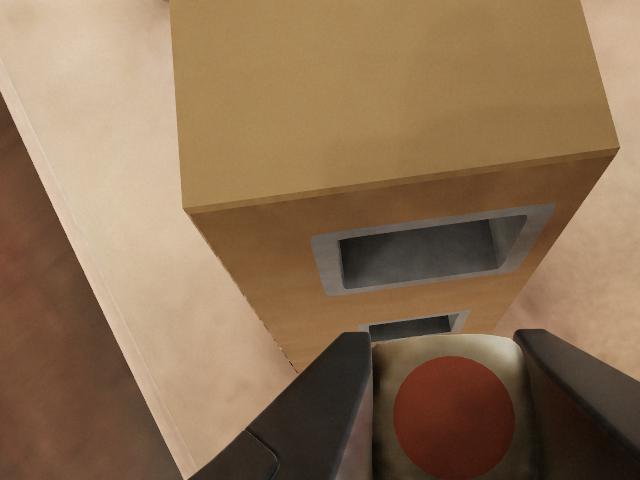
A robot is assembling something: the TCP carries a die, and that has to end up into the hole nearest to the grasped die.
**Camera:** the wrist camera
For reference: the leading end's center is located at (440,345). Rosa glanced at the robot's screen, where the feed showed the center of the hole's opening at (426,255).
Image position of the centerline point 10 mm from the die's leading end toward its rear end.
(445,417)

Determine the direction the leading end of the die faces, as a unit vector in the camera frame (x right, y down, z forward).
[-0.03, -0.96, 0.29]

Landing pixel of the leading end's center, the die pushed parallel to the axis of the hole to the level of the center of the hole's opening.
(424,250)

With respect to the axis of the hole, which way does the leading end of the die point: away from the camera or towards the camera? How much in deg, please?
1 deg towards

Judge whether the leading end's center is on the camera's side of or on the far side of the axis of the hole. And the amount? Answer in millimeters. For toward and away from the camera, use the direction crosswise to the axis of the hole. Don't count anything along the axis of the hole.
2.8 mm to the camera's side

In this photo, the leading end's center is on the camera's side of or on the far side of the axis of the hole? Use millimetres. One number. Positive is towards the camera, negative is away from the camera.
2.8

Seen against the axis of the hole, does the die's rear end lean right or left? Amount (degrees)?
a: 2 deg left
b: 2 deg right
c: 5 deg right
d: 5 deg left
d

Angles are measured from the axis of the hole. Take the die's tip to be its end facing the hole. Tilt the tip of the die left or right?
Left

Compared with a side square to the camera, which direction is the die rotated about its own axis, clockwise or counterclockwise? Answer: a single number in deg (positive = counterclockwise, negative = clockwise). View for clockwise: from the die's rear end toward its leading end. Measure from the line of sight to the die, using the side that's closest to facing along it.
-5
